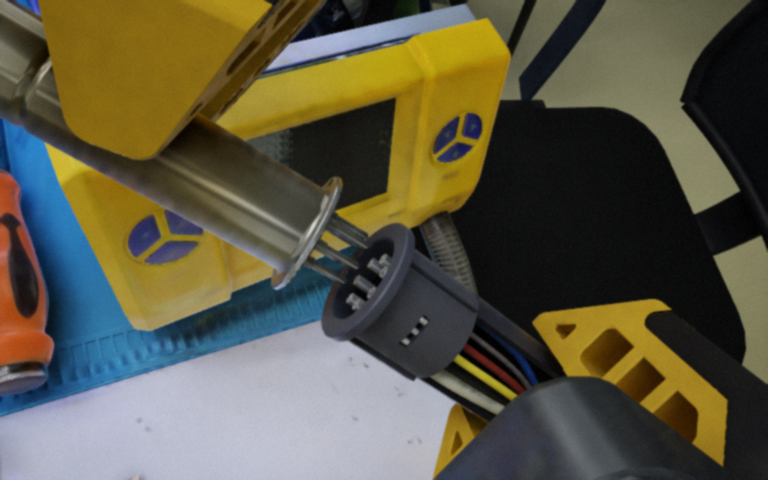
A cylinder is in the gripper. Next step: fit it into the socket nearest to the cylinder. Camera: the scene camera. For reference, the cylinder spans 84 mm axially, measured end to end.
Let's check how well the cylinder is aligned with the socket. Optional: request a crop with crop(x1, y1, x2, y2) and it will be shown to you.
crop(120, 70, 440, 390)
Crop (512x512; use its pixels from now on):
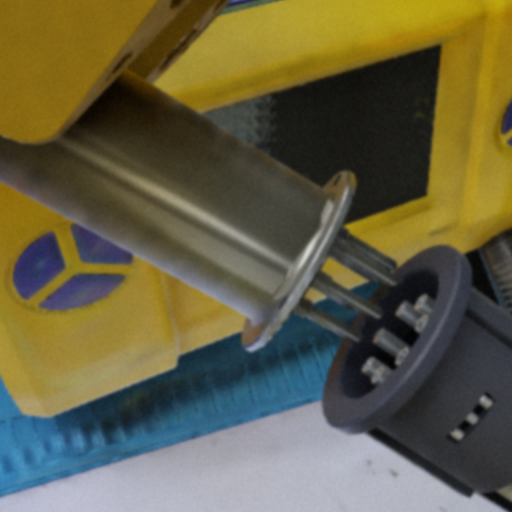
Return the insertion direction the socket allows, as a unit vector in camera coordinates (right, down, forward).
[0.76, 0.56, 0.34]
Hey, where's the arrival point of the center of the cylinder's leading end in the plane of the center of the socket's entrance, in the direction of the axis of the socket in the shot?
(383, 310)
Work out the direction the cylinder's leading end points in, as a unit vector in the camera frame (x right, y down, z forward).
[0.82, 0.49, 0.29]
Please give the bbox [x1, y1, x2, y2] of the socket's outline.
[339, 268, 436, 397]
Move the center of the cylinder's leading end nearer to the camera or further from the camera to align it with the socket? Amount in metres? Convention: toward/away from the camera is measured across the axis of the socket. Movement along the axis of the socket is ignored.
0.0064 m nearer
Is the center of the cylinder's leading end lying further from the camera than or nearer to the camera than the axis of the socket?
Further
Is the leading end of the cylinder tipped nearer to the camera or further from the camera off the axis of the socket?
Nearer
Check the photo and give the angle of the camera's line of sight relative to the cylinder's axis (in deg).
75
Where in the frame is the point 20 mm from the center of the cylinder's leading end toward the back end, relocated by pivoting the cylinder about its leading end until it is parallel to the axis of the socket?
(263, 225)
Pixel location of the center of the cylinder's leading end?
(375, 304)
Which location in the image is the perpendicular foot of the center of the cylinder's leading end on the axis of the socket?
(378, 325)
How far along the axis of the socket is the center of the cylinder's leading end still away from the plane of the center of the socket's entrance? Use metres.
0.0015 m
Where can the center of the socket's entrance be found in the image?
(387, 331)
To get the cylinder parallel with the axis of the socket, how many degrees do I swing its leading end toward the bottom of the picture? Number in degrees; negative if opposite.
5
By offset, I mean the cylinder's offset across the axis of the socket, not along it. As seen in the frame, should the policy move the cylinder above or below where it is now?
Below
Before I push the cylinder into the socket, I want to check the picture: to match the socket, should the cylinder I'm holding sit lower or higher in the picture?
lower
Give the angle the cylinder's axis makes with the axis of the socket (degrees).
6
